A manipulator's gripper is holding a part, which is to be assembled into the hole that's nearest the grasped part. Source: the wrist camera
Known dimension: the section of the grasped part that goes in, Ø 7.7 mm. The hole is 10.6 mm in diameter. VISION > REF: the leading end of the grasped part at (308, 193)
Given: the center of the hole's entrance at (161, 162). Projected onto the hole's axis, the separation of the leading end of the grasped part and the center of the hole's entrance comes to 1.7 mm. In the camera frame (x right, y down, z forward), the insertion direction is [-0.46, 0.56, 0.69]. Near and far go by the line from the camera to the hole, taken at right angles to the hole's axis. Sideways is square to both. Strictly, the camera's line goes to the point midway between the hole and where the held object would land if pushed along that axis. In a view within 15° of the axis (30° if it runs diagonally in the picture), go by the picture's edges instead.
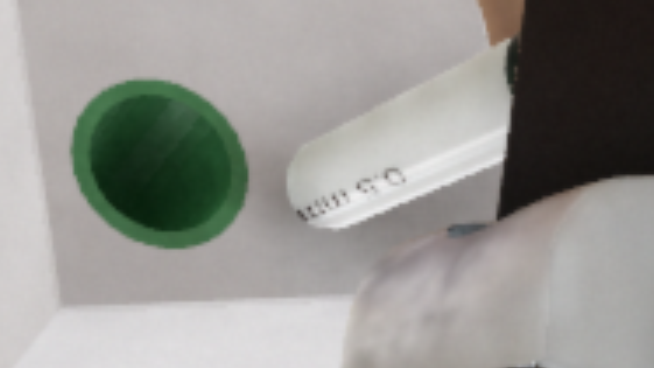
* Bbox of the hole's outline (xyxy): [88, 95, 231, 231]
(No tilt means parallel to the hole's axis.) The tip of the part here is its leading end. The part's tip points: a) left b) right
a
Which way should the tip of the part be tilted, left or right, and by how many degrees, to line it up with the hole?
Right, 17 degrees
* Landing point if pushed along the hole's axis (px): (299, 203)
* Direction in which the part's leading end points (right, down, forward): [-0.71, 0.41, 0.57]
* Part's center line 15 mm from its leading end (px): (455, 124)
